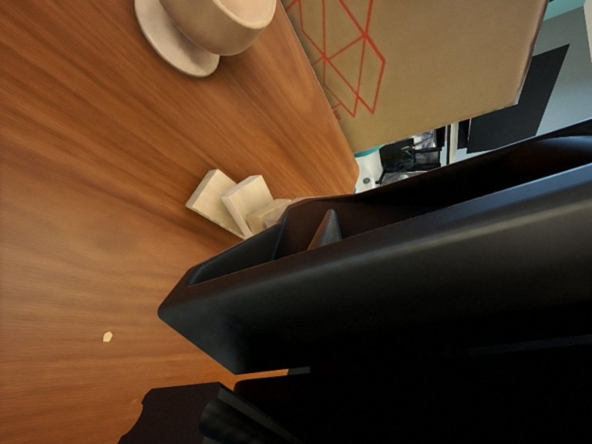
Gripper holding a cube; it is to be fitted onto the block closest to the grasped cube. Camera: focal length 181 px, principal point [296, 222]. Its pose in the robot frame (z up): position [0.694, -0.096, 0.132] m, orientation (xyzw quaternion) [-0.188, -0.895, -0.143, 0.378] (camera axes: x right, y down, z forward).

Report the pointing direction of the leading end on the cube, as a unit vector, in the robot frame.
[-0.10, 0.09, -0.99]
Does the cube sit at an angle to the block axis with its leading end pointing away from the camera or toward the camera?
away
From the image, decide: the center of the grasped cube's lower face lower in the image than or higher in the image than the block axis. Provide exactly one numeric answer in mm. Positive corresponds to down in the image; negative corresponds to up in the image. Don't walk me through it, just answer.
-0.2
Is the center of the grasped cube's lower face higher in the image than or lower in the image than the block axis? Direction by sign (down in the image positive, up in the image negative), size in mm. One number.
-0.2
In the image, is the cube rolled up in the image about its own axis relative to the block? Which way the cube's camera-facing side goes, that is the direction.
no
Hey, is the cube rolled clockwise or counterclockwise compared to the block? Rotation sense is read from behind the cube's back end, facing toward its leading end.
counterclockwise
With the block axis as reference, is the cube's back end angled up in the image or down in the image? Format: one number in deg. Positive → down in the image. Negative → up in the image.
-1
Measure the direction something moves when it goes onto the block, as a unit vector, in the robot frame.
[0.00, 0.00, -1.00]
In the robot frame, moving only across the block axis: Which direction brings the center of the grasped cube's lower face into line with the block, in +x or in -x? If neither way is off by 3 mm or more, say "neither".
neither
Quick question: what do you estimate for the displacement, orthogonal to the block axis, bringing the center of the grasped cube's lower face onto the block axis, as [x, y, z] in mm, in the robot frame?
[0.4, 0.0, 0.0]
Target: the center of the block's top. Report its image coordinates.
[282, 227]
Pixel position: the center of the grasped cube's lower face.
[289, 228]
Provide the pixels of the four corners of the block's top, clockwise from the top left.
[258, 217], [291, 198], [300, 234], [272, 256]
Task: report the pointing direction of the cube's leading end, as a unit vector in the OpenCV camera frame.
[-0.64, -0.08, 0.76]
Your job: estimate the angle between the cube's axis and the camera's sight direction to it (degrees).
39 degrees
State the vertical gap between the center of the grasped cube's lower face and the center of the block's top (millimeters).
6.9 mm
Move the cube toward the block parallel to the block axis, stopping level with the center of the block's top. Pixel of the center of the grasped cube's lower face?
[282, 226]
